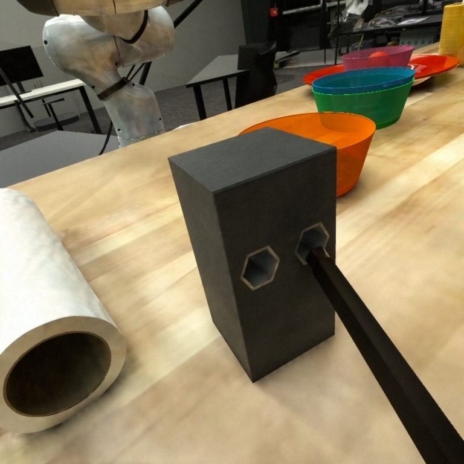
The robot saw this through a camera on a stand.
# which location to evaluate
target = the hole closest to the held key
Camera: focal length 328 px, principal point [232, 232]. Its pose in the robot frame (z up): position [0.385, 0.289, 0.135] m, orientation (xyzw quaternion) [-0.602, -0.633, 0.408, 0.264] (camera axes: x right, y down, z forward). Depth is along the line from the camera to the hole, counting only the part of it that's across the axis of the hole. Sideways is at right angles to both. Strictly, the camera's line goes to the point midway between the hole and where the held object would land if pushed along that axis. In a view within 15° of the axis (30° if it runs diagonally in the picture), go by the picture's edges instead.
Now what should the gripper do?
Swing the held key's back end 13° up in the image and 15° farther from the camera, pivoting on its leading end. Shift the held key 2.5 mm up in the image and 2.6 mm closer to the camera. Then slide it straight in.

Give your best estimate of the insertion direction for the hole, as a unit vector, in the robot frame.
[-0.82, -0.58, 0.00]

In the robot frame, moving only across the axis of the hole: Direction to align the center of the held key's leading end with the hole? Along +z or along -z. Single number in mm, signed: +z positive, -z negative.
3.6

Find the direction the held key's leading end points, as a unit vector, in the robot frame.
[-0.96, -0.27, -0.04]
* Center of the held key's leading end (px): [314, 253]
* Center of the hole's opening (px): [312, 243]
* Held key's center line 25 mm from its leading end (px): [341, 295]
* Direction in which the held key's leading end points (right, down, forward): [-0.12, -0.48, 0.87]
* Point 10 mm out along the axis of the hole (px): [330, 256]
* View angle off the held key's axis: 39°
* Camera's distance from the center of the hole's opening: 12.9 cm
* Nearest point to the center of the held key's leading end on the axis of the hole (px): [314, 245]
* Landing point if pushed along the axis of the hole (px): [312, 251]
